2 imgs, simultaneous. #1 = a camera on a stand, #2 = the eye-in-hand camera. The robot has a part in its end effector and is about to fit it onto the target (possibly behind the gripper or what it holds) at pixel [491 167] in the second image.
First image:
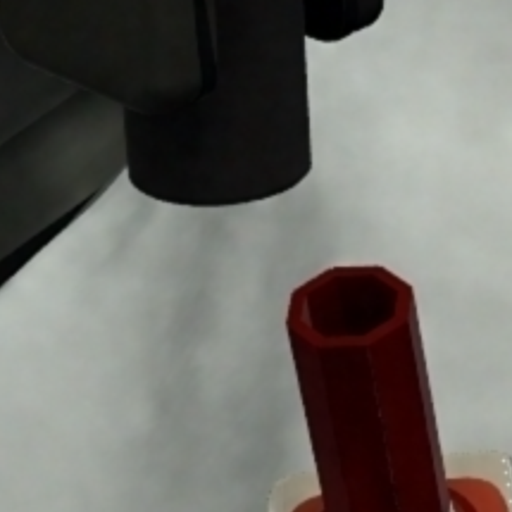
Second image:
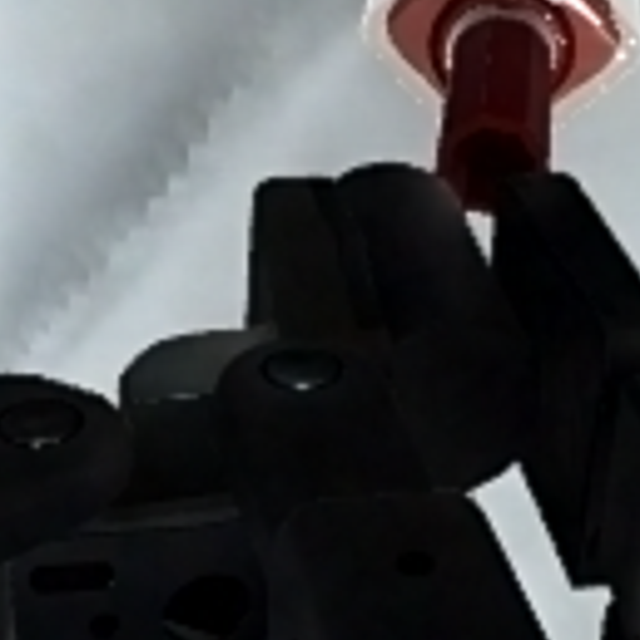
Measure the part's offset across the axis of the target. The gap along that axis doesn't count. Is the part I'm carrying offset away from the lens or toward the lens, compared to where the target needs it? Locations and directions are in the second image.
It's offset toward the lens.
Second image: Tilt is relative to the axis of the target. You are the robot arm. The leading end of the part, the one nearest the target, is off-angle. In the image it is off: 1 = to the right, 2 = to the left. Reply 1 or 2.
2
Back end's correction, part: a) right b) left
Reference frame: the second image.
b
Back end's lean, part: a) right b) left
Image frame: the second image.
a
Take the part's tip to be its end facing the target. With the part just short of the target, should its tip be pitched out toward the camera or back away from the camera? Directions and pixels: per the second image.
Out toward the camera
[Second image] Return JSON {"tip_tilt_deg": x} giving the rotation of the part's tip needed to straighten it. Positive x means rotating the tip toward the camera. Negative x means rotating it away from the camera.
{"tip_tilt_deg": 6.5}
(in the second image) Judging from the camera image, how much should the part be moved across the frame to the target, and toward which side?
10.1 mm toward the right
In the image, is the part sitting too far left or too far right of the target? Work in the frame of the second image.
Left
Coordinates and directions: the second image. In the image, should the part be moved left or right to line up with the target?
Right
